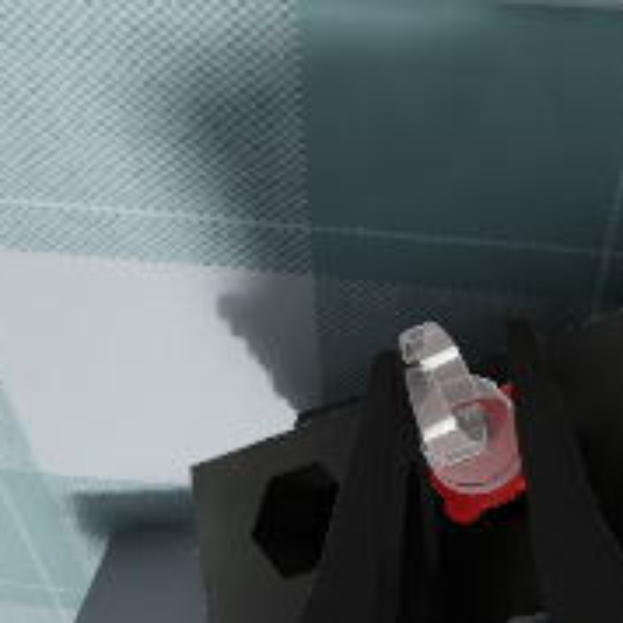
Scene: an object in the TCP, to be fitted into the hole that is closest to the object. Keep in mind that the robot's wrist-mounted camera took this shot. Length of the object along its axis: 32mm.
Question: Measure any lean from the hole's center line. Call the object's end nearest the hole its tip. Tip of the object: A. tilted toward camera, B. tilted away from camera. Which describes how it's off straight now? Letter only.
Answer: A
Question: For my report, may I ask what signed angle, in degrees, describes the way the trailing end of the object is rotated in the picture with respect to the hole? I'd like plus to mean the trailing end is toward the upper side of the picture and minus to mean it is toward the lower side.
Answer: +14°
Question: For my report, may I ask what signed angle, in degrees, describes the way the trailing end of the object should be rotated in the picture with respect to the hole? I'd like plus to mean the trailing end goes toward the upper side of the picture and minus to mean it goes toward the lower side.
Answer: -14°
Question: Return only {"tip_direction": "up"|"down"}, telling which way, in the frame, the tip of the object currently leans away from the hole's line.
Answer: {"tip_direction": "down"}
